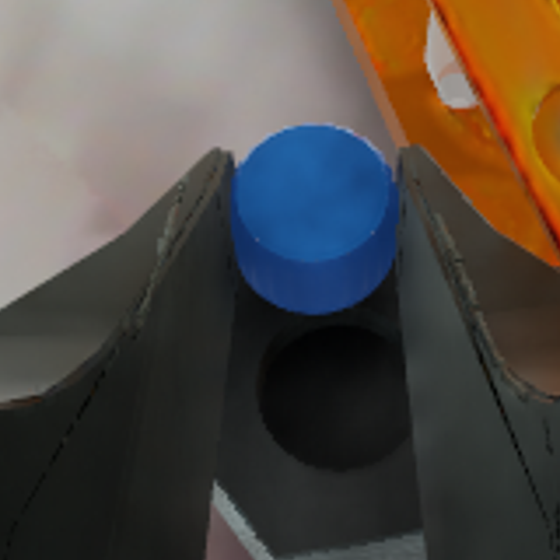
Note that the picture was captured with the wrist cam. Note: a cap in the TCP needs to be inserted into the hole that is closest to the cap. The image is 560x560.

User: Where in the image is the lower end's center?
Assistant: [315, 235]

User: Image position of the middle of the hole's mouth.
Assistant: [339, 384]

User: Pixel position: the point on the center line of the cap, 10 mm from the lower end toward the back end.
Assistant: [312, 199]

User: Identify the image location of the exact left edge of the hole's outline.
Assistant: [256, 389]

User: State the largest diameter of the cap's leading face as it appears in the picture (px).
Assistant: 164 px

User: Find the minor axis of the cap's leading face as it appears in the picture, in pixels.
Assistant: 150 px

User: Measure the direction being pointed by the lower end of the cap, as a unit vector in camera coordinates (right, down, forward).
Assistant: [0.01, 0.59, 0.80]

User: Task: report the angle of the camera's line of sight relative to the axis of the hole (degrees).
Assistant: 19°

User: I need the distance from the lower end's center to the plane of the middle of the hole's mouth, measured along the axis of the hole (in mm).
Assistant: 14.6 mm

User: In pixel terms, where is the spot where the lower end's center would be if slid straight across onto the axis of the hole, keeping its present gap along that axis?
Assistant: [338, 344]

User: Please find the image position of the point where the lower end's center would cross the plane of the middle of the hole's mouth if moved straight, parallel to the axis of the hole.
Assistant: [318, 281]

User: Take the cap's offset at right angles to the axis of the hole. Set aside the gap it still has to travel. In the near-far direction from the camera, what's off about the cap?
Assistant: It's too far from the camera.

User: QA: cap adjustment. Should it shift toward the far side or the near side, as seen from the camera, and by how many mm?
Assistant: Near side, 14.8 mm

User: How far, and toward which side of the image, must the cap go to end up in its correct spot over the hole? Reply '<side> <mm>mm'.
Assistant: right 2.0mm
